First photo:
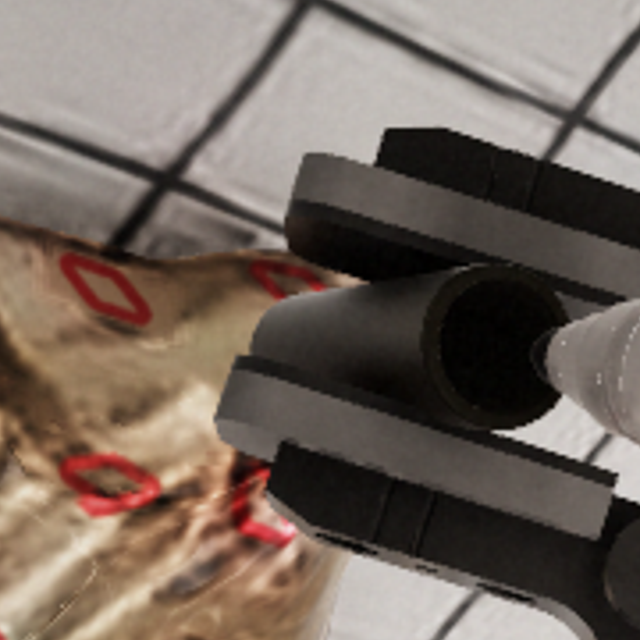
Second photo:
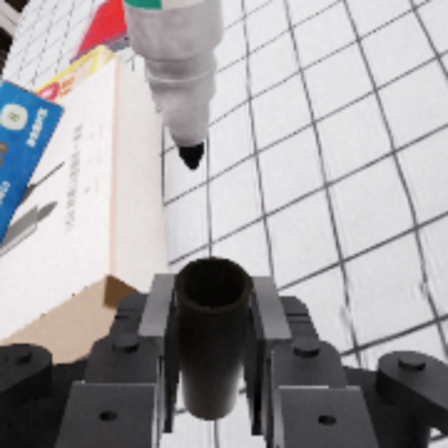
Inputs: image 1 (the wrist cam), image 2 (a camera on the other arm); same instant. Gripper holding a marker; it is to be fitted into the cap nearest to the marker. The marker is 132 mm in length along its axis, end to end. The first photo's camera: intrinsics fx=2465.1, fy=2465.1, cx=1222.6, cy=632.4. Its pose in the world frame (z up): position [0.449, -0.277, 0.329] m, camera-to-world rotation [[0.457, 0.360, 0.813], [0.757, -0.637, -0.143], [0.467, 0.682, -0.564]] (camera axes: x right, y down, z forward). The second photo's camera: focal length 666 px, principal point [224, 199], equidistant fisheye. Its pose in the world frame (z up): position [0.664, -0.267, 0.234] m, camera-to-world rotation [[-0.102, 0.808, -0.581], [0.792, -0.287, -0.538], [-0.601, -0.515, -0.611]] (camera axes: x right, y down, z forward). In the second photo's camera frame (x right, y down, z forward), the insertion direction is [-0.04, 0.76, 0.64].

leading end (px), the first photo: [536, 353]
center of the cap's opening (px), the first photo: [503, 346]
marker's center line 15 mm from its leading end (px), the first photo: [623, 367]
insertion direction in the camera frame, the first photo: [-0.69, -0.05, 0.72]
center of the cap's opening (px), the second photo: [213, 283]
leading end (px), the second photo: [193, 169]
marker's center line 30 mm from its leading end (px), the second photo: [175, 27]
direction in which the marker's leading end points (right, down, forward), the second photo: [0.07, 0.75, 0.66]
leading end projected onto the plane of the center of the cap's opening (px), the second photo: [192, 255]
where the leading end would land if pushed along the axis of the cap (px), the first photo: [415, 359]
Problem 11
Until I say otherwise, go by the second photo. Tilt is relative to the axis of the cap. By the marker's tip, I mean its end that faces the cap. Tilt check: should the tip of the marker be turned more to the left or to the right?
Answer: left
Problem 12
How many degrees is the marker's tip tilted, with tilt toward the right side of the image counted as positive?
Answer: 6.0°
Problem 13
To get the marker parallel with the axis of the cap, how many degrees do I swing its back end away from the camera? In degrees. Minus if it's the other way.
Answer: +1.4
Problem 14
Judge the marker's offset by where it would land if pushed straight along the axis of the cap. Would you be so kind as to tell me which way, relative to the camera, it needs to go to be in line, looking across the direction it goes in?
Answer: Toward the camera
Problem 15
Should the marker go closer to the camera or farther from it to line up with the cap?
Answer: Closer
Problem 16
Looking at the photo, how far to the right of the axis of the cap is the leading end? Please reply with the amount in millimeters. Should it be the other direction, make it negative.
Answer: -4.3
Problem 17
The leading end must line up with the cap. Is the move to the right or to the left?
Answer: right
